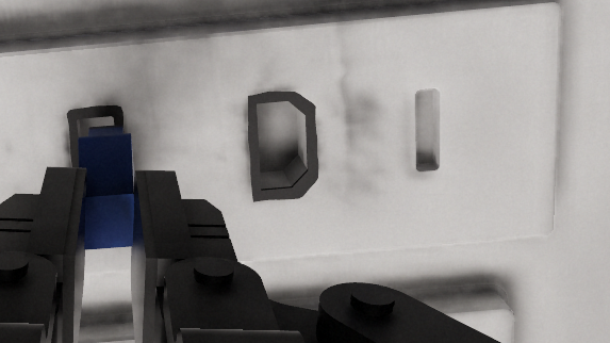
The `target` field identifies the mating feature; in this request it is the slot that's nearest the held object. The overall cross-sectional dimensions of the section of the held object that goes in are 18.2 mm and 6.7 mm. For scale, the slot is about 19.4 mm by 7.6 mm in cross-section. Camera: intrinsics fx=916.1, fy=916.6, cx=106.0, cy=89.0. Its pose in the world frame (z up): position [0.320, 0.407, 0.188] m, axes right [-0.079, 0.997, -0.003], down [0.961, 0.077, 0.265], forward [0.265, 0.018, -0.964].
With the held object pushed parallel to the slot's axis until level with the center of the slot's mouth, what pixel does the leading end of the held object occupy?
(109, 163)
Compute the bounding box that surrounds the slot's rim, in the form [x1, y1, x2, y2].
[75, 115, 122, 209]
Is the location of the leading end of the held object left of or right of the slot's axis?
right
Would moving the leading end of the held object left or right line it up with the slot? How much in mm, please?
left, 2 mm
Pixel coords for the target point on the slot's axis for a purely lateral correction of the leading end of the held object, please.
(99, 169)
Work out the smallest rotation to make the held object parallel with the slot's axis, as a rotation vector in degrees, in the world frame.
[0, 1, 0]
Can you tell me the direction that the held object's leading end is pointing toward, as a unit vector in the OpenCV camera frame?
[0.01, -0.26, 0.97]
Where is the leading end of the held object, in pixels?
(109, 170)
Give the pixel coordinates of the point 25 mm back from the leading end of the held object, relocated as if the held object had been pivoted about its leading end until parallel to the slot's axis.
(109, 221)
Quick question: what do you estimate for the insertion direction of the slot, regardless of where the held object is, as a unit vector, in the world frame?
[0.00, 0.00, -1.00]
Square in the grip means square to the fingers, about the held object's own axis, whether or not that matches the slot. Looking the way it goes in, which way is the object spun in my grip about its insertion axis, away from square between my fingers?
Counterclockwise
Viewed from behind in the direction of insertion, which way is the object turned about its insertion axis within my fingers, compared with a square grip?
Anticlockwise
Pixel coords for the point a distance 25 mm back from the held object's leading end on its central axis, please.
(108, 219)
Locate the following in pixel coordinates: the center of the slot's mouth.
(99, 163)
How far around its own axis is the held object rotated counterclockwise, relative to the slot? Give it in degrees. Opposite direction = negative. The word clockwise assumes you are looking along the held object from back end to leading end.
-1
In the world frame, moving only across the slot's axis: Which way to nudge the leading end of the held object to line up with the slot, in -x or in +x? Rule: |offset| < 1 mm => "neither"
neither
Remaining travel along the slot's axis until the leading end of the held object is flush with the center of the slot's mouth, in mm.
4 mm
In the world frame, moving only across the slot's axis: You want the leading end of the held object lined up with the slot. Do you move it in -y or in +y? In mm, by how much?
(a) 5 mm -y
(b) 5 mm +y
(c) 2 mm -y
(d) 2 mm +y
c
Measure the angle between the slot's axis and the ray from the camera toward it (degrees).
20°
